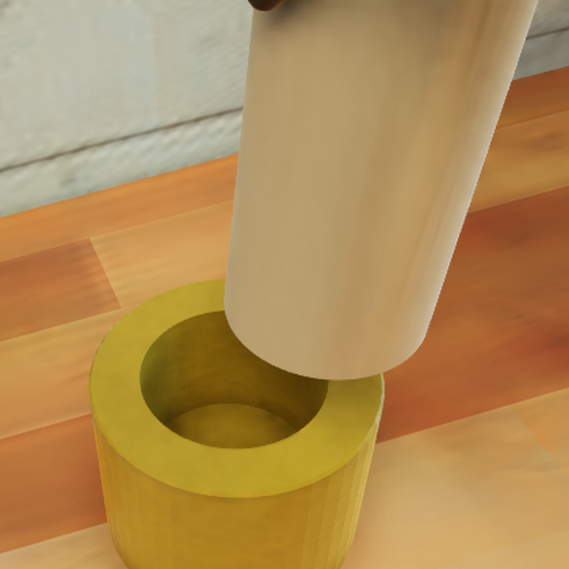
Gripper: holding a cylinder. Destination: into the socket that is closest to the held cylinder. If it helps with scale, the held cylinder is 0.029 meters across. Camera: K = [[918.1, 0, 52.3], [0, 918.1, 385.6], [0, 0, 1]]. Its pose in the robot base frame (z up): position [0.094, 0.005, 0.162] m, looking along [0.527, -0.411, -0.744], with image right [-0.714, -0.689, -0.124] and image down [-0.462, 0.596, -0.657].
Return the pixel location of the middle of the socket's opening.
[232, 375]
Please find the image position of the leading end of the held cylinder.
[323, 308]
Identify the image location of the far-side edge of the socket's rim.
[239, 310]
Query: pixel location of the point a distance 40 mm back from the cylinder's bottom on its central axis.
[377, 54]
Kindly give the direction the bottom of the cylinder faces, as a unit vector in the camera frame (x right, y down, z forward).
[0.07, 0.66, 0.75]
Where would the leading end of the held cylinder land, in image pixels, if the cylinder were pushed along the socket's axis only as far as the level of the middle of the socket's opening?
[310, 409]
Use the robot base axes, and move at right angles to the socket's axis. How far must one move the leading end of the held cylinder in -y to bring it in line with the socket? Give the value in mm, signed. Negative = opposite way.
-2
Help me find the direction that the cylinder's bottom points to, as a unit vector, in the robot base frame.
[0.04, 0.04, -1.00]
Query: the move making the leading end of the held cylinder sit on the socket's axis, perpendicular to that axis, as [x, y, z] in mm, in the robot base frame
[14.6, 1.7, 0.0]
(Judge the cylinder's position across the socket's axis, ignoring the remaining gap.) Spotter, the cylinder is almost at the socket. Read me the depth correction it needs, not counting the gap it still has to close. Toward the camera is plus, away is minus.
-6 mm
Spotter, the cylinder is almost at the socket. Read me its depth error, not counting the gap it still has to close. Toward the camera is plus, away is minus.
+6 mm
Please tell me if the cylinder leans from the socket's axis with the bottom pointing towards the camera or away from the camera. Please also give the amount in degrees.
towards, 0.9°
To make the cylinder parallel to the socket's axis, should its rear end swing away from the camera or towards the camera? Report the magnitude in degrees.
towards, 0.9°
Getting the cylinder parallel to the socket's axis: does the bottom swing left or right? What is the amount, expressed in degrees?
right, 3.3°
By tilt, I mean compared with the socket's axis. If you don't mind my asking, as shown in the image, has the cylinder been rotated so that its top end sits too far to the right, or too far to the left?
Its top end sits 3.3° too far to the right.
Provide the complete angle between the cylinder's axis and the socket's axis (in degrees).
3.4°
